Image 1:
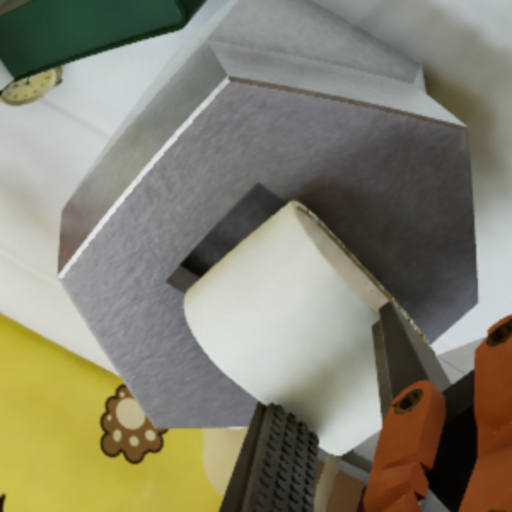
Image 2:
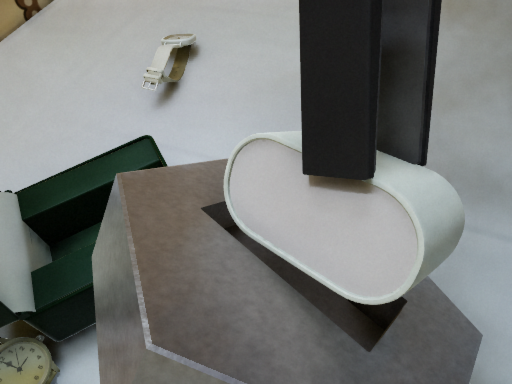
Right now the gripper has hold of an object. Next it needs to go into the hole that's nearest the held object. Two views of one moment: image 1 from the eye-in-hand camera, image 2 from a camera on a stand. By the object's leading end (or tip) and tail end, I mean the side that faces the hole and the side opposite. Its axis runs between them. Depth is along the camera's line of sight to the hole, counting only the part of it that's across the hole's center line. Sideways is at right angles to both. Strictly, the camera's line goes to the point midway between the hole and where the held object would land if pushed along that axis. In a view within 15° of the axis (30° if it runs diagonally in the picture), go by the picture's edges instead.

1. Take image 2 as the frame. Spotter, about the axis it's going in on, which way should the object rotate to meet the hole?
Counterclockwise
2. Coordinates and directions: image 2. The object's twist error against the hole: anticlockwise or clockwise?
The twist error is clockwise.
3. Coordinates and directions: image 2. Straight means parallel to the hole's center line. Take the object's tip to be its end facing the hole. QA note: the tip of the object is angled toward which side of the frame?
Right
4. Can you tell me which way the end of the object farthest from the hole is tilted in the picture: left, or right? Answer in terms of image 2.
Left
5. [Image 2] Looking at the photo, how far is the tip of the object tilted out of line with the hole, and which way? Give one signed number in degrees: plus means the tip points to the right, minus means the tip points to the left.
11°
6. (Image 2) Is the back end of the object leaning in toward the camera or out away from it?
away
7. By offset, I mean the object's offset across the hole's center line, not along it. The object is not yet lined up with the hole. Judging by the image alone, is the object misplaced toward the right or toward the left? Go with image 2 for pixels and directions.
Toward the right
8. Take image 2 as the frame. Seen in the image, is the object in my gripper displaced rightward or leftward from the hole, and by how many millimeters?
Rightward, 4.7 mm
